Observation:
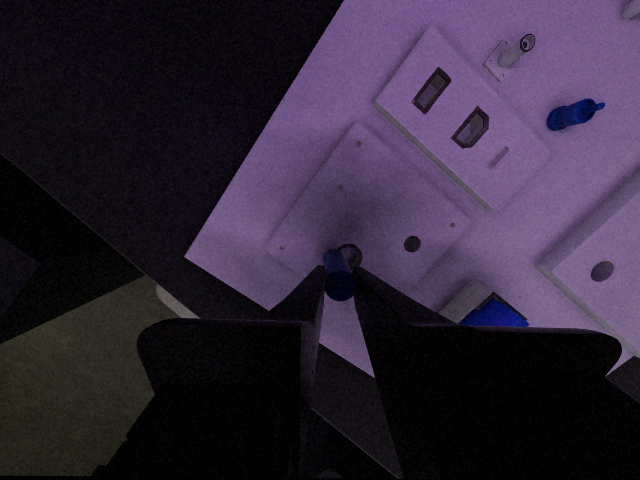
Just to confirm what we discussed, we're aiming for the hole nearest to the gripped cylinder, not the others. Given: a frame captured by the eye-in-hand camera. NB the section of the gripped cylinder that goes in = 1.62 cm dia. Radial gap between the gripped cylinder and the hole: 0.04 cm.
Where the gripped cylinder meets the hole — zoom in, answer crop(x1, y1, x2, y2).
crop(290, 230, 390, 330)
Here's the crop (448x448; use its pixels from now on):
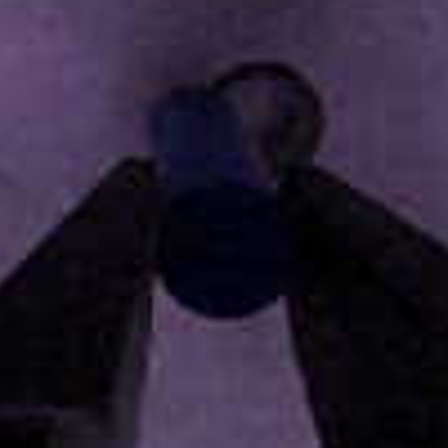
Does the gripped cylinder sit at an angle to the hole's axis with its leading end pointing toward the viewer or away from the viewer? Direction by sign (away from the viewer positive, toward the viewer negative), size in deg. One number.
4
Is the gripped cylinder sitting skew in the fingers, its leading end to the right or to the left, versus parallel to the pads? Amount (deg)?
Right, 1°
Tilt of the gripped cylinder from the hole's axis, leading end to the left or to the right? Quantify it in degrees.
Left, 1°
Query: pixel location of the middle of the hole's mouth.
(259, 125)
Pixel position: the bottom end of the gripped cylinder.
(193, 132)
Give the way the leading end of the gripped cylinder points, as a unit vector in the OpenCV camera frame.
[-0.01, -0.16, 0.99]
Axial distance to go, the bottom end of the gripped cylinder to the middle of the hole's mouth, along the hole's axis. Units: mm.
3 mm
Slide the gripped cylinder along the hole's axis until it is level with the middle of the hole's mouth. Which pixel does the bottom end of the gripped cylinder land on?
(191, 126)
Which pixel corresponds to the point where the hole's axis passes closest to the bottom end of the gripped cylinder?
(262, 130)
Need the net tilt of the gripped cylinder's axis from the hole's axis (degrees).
4°
